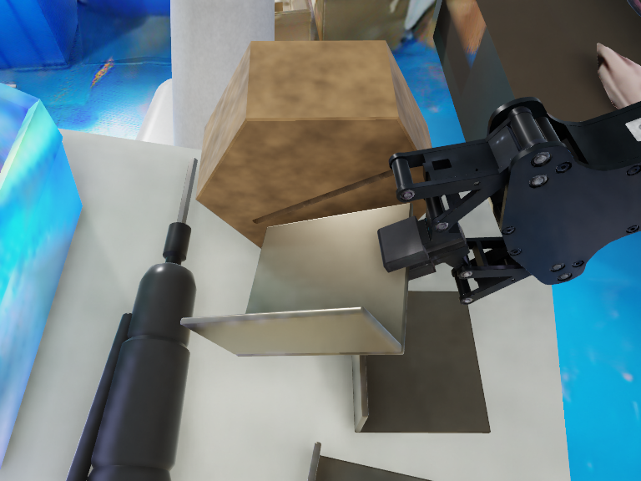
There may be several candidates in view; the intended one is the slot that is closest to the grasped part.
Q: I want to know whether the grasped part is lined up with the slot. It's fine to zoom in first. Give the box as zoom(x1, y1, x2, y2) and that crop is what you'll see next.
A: zoom(120, 50, 450, 380)
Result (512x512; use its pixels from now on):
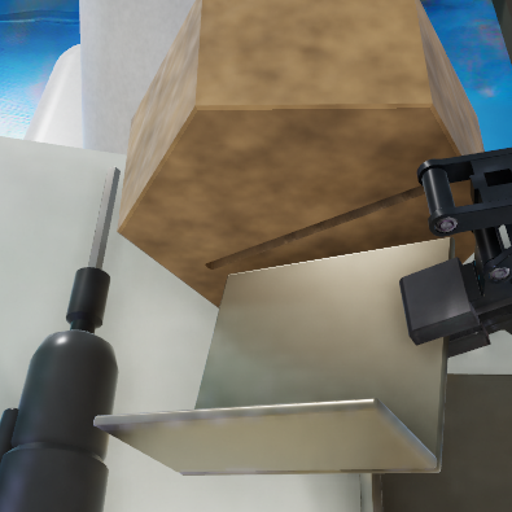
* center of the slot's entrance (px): (310, 230)
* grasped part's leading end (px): (332, 258)
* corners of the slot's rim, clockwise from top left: (203, 264), (426, 183), (431, 191), (211, 270)
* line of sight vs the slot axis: 53.2°
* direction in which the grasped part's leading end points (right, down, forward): [0.15, -0.85, 0.50]
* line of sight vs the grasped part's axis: 56.7°
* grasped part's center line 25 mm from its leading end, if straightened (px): (336, 327)
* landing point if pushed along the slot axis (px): (330, 230)
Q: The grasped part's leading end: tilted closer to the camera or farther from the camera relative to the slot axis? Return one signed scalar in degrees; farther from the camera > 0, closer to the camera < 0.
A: -0.8
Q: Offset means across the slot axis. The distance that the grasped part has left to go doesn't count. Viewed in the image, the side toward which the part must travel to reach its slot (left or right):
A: Left
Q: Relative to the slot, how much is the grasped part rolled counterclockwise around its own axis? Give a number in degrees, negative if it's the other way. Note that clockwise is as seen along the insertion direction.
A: -0.9
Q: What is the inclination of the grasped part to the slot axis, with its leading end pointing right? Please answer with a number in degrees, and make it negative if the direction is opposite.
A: 10.7
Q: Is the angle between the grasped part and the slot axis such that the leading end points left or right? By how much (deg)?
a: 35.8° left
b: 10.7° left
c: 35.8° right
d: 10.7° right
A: d
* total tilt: 10.7°
